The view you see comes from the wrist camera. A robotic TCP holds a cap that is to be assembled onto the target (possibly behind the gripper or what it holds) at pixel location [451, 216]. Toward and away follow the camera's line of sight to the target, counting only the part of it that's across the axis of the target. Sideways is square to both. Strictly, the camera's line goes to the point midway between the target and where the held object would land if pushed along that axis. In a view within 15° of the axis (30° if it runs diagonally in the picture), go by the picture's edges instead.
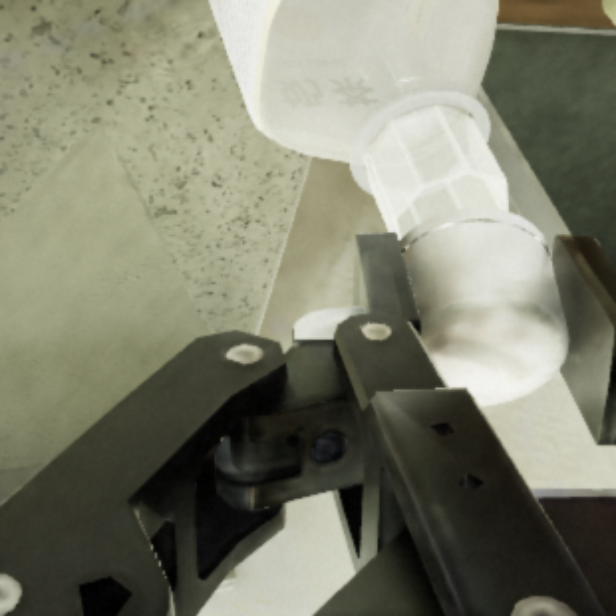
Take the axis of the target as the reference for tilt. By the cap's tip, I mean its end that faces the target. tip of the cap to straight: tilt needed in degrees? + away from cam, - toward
-9°

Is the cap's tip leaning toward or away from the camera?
It's leaning away from the camera.

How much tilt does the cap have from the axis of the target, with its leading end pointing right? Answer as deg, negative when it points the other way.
13

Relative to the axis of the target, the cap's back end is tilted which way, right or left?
left

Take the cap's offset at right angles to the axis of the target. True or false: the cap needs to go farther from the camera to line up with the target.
True

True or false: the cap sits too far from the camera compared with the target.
False
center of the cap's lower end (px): x=468, y=265
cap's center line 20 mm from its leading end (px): x=481, y=349
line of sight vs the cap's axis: 49 deg
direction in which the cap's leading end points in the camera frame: [0.00, -0.72, 0.70]
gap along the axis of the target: 13.9 mm
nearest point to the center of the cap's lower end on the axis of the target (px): x=477, y=268
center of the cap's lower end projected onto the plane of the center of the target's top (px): x=442, y=212
